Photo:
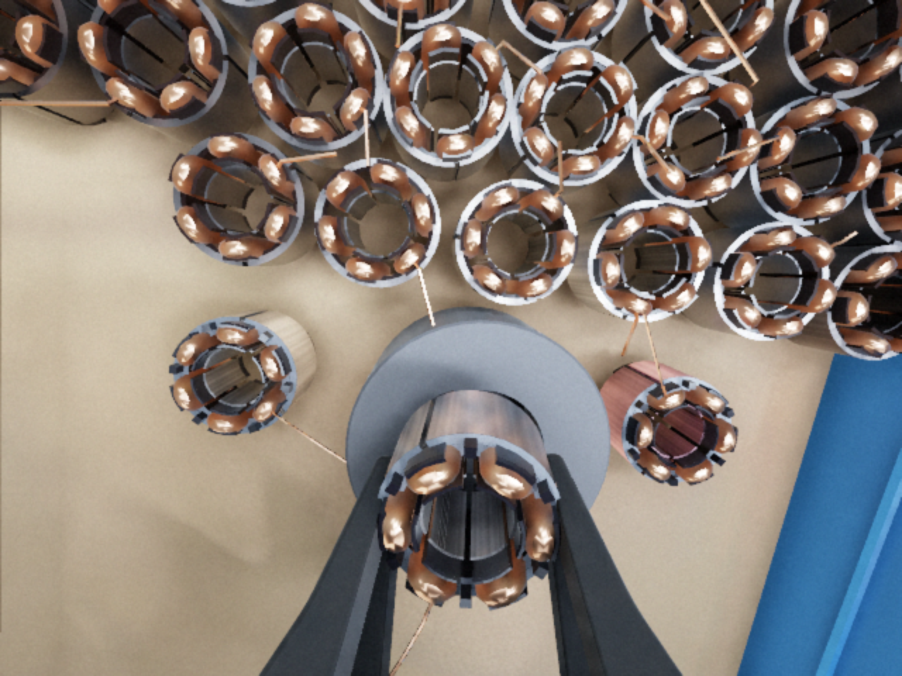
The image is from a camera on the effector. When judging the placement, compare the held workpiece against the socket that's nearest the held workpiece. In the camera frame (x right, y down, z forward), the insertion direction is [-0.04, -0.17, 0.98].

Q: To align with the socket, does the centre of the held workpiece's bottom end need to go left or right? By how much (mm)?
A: Right, 2.3 mm
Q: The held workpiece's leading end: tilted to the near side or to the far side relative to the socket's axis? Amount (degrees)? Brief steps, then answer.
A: Leading end at x=470, y=450
30 mm back along its center line: x=468, y=525
If it were straight, that would be at x=484, y=515
The difference has a component of 6.3 px to the far side
At about 4.66 px/mm, that's 6.3 / 4.66 = 1.4 mm
Its back end leans asin(1.4 / 30) = 3° that way, so its leading end points to the near side
=> Near side, 3°
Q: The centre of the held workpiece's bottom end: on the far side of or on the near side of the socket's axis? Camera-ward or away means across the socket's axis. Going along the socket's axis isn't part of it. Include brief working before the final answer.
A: Leading end at x=470, y=450, socket at x=479, y=452
Gap along the axis ≈ 12.1 mm
Pushed straight in, it lands at x=466, y=432
Its miss has a component of 23.0 px to the near side
Scale that way ≈ 3.21 px/mm
Offset = 23.0 / 3.21 = 7.2 mm
=> Near side
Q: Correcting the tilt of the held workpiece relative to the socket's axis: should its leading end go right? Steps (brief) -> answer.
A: Leading end at x=470, y=450
30 mm back along its center line: x=468, y=525
If it were straight, that would be at x=484, y=515
The difference has a component of 18.0 px left
At about 5.12 px/mm, that's 18.0 / 5.12 = 3.5 mm
Its back end leans asin(3.5 / 30) = 7° that way, so its leading end points right
=> No
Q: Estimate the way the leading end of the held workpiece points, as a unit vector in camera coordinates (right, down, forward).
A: [0.06, -0.24, 0.97]
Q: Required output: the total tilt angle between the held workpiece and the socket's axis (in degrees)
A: 7°
